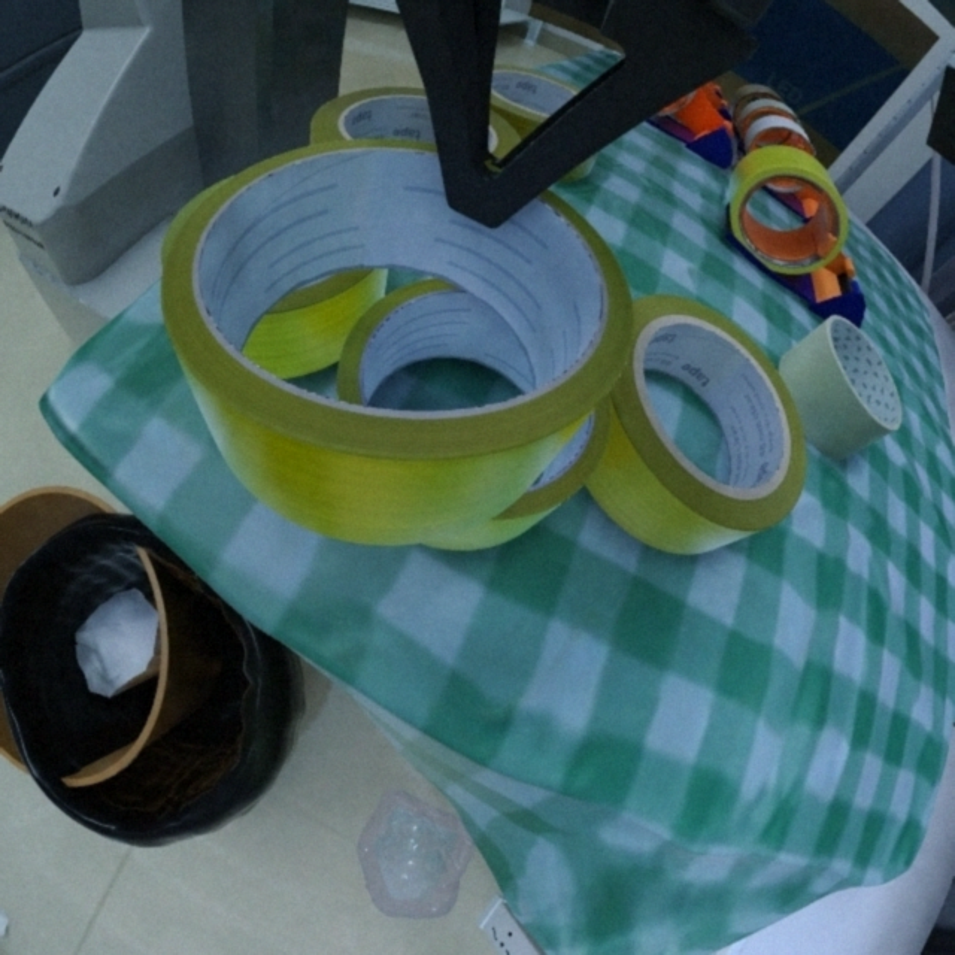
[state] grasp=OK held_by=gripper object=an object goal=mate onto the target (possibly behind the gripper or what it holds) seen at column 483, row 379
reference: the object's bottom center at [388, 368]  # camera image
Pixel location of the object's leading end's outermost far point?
[434, 262]
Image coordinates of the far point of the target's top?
[508, 284]
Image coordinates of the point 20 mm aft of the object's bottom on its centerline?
[396, 312]
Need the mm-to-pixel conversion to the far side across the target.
2.6
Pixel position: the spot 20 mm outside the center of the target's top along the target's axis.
[501, 341]
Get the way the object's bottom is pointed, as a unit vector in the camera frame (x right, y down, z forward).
[-0.24, 0.41, 0.88]
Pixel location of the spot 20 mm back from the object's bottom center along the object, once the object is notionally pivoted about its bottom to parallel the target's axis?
[395, 317]
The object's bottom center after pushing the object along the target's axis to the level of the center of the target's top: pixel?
[382, 409]
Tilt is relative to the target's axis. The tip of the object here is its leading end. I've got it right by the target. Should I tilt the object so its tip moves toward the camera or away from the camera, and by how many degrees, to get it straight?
Tip away from the camera, 4°
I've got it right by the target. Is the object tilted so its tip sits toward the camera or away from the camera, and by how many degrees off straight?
Tip toward the camera, 4°
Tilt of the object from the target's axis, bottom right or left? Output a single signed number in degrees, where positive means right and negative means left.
1
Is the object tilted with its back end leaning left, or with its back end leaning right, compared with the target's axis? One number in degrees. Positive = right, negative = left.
-1
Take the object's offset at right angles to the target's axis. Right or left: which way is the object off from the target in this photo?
It's off to the left.
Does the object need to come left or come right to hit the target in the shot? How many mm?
Right, 26.1 mm
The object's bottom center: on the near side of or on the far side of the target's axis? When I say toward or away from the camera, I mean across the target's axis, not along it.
near side
